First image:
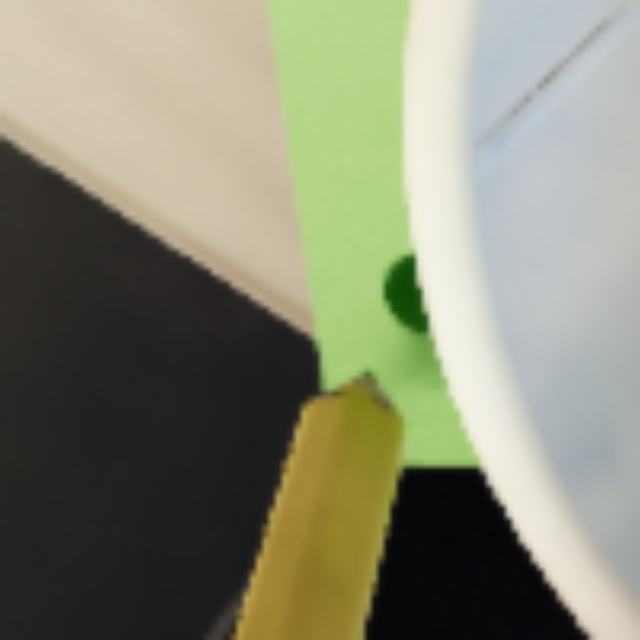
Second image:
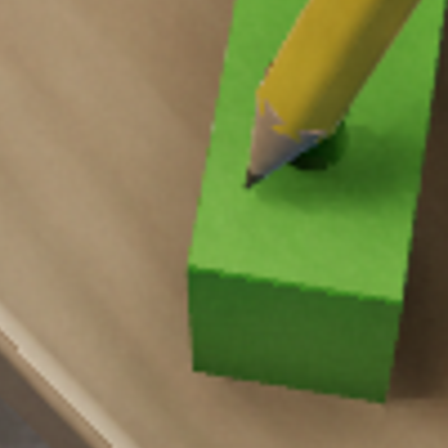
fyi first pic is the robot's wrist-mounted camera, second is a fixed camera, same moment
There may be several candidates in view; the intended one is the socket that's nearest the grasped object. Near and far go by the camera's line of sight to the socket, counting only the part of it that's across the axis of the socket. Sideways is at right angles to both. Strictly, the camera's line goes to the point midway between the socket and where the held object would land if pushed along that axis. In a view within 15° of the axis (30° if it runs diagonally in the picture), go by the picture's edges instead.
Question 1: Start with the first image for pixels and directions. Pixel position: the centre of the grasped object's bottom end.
[368, 374]

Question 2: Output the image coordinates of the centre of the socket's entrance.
[426, 294]

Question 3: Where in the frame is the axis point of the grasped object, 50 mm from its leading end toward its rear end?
[308, 602]

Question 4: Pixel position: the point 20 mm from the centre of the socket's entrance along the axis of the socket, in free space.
[337, 420]

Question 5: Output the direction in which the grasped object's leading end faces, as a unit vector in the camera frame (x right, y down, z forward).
[0.16, -0.29, 0.94]

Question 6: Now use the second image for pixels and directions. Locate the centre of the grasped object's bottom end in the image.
[247, 187]

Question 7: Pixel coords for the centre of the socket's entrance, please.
[312, 137]

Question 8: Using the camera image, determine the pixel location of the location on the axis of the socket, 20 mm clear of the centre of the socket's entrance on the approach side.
[317, 45]

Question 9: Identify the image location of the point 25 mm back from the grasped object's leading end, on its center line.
[335, 45]

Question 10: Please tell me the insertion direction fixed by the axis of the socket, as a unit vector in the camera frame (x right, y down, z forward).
[0.06, 0.41, 0.91]

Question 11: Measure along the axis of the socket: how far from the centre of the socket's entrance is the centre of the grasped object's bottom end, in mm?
0.9 mm

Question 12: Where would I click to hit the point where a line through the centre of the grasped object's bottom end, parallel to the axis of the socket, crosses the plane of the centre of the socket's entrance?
[247, 190]

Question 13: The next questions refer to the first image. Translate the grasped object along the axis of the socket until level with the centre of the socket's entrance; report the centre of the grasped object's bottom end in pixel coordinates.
[372, 368]

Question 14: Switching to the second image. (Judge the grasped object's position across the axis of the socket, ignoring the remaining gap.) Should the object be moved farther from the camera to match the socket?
Yes

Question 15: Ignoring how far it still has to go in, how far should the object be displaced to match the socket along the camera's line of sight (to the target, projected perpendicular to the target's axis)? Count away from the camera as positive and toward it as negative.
+5.1 mm

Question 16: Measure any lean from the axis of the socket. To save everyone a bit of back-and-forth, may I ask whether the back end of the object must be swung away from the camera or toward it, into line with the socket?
Toward

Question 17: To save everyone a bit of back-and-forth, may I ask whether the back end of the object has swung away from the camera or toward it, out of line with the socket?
Away

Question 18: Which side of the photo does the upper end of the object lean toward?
The right.

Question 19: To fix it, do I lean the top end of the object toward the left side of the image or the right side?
Left side

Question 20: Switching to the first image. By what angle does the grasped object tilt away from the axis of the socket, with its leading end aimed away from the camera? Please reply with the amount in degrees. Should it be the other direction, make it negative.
16

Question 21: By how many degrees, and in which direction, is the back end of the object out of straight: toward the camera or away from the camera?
16°, toward the camera
